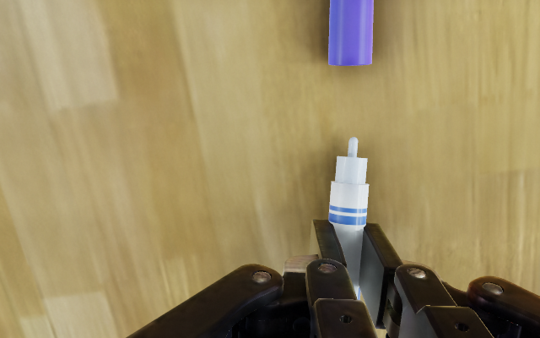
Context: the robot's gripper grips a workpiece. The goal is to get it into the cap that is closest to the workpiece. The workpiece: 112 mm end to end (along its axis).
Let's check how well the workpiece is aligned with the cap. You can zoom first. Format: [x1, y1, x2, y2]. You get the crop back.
[220, 20, 480, 280]
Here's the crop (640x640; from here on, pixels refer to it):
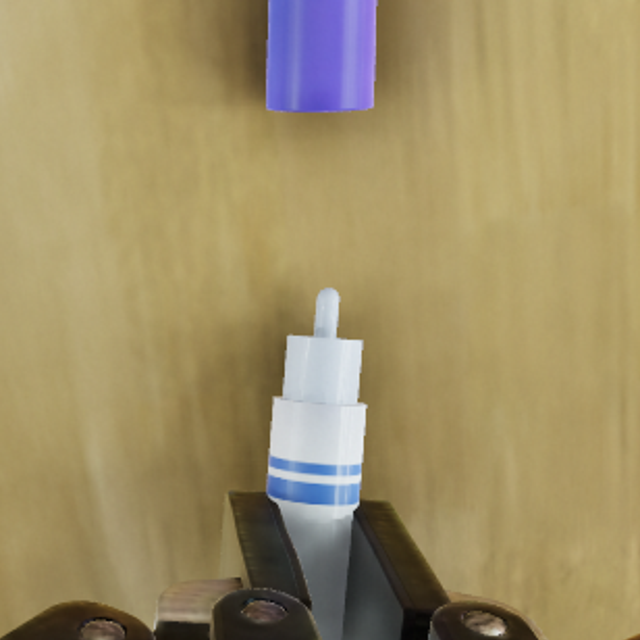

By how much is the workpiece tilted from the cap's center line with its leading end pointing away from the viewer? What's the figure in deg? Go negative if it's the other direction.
+15.1
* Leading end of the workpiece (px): [329, 287]
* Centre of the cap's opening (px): [319, 108]
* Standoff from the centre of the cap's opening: 26.9 mm
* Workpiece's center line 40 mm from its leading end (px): [308, 546]

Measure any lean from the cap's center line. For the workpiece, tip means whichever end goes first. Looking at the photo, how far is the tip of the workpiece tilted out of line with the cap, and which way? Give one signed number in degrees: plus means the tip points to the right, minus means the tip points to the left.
2.8°

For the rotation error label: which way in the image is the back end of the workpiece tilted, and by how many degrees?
Left, 2.8°
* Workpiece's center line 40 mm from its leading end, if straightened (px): [321, 526]
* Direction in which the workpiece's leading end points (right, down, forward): [0.07, -1.00, -0.05]

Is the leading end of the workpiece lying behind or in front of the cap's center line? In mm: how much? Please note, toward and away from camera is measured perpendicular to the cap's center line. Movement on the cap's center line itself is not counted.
Hard to tell from this view: probably between 12.0 mm in front and 6.0 mm behind. I'd look again from closer, or from another side.
